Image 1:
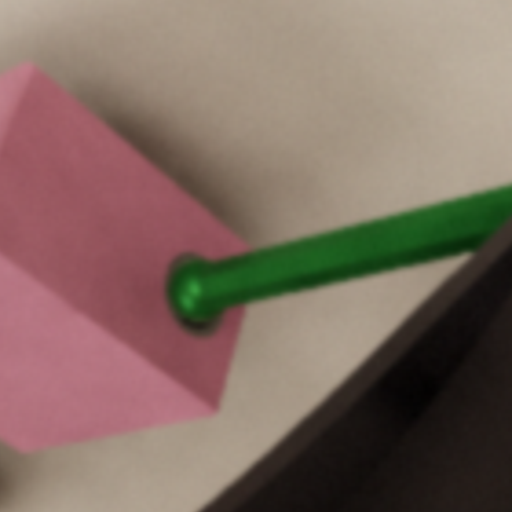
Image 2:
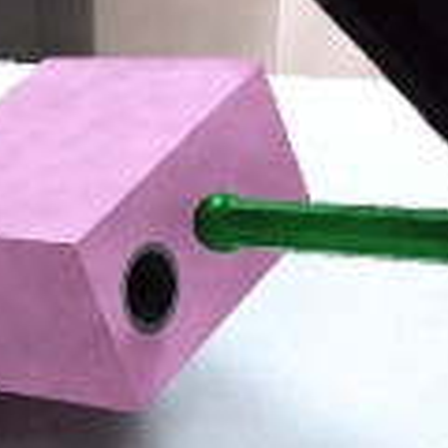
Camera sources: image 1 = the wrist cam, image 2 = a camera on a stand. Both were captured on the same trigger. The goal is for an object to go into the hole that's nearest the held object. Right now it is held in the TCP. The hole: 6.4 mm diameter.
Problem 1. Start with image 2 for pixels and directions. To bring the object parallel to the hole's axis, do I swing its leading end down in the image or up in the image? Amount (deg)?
0°
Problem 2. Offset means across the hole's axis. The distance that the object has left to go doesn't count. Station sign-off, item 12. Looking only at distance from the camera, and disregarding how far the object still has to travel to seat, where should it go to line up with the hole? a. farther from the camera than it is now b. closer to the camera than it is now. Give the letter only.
b
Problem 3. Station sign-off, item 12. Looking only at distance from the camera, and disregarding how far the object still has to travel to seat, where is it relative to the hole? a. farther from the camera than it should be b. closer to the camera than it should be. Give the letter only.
a
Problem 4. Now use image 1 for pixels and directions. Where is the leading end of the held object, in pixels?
(177, 295)
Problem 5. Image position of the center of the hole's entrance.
(195, 294)
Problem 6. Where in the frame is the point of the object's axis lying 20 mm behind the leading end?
(362, 250)
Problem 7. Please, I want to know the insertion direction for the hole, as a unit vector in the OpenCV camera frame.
[-0.74, 0.23, 0.63]
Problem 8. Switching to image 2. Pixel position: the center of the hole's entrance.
(150, 288)
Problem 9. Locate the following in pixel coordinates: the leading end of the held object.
(199, 221)
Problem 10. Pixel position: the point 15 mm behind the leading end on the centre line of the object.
(341, 230)
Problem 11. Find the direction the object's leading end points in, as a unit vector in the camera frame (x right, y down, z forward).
[-0.70, 0.03, 0.72]
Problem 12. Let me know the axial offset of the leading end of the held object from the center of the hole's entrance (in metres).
0.0036
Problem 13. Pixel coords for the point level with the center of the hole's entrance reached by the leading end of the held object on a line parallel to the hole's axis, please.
(167, 218)
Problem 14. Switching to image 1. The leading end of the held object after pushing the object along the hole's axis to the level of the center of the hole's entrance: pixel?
(148, 303)
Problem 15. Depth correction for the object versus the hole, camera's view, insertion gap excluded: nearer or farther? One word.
farther
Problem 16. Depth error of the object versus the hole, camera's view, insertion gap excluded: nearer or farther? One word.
nearer
